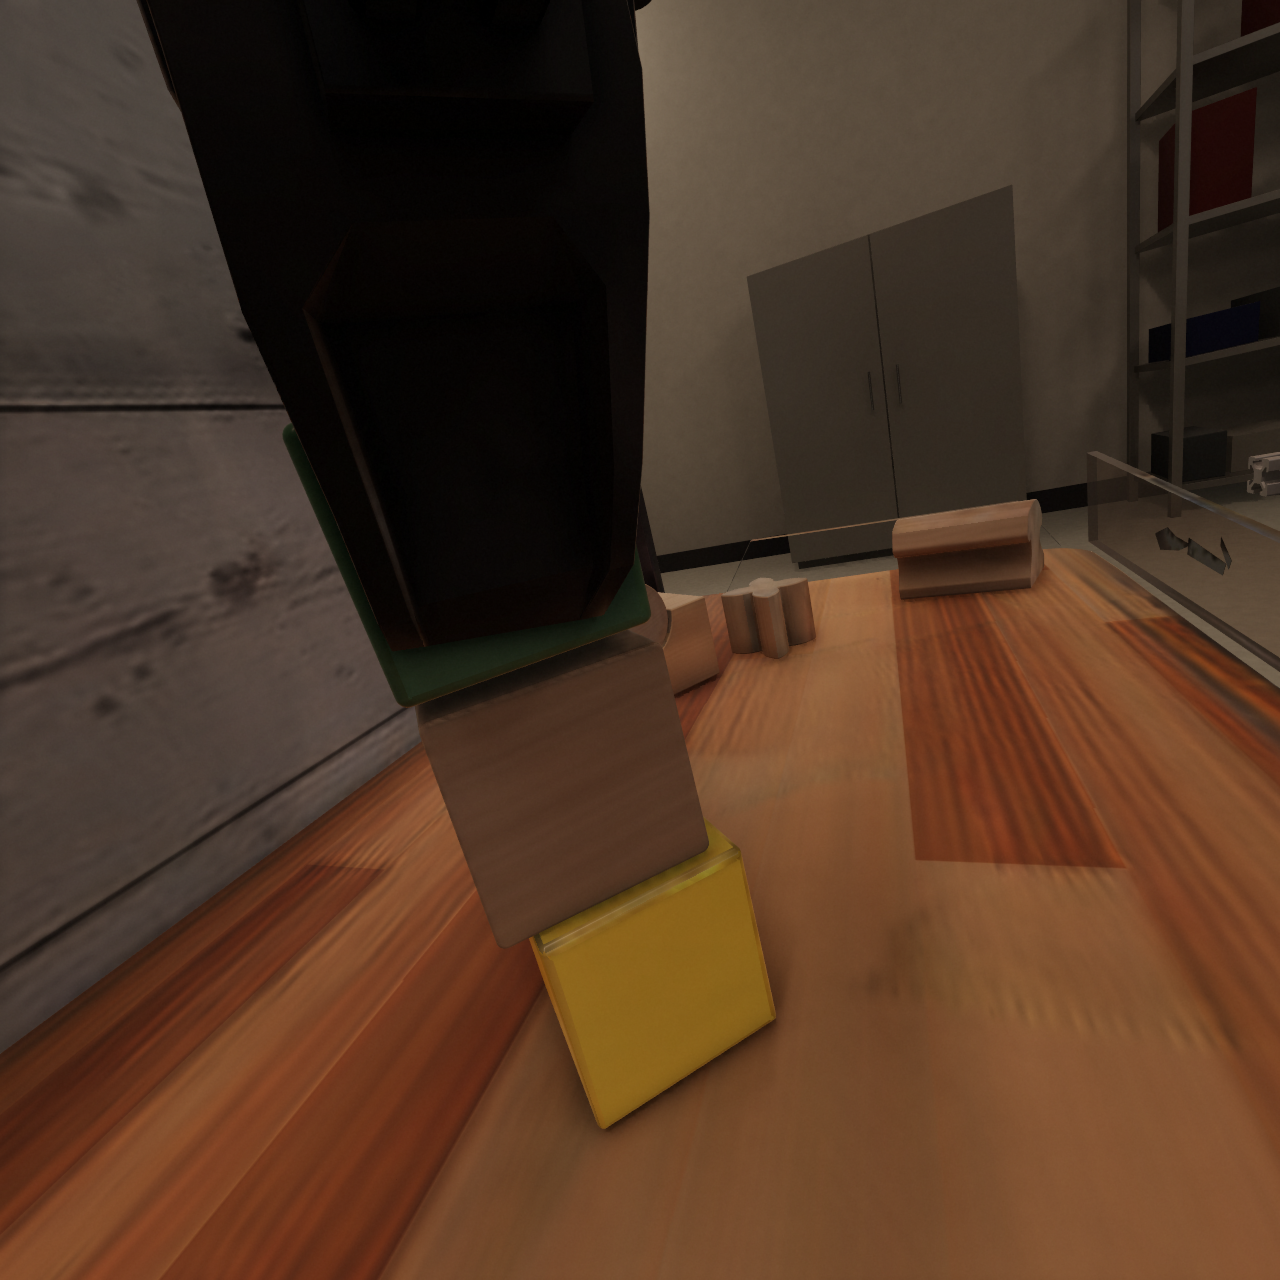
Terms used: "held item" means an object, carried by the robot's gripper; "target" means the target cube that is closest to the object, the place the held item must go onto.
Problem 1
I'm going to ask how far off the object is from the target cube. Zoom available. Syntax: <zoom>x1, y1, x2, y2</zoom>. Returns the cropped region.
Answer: <zoom>310, 440, 780, 910</zoom>
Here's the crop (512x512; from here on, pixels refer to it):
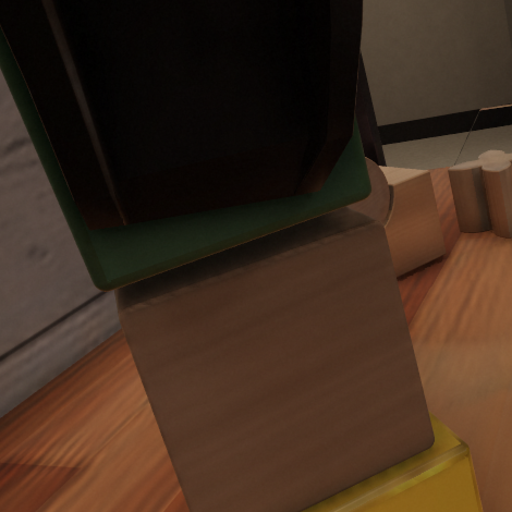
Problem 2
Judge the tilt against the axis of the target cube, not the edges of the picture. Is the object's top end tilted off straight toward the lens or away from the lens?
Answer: Toward the lens, 7 degrees.
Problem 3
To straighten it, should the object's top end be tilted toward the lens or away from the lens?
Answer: Away from the lens, 7 degrees.
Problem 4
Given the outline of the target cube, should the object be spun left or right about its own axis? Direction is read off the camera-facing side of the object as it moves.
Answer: Right
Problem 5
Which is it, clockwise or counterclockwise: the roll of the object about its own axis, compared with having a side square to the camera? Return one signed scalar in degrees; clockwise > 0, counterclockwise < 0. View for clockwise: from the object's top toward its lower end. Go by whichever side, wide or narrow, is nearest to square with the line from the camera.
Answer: -5
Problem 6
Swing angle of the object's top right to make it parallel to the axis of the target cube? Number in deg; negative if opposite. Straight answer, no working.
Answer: 1
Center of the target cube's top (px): (228, 232)
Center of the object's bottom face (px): (219, 205)
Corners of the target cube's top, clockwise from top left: (104, 244), (301, 182), (384, 217), (114, 312)
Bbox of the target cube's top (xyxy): [104, 182, 384, 312]
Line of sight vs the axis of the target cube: 76°
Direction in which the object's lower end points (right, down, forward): [0.21, 0.89, 0.40]
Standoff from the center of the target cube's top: 4 mm
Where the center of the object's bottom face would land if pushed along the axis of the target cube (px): (228, 237)
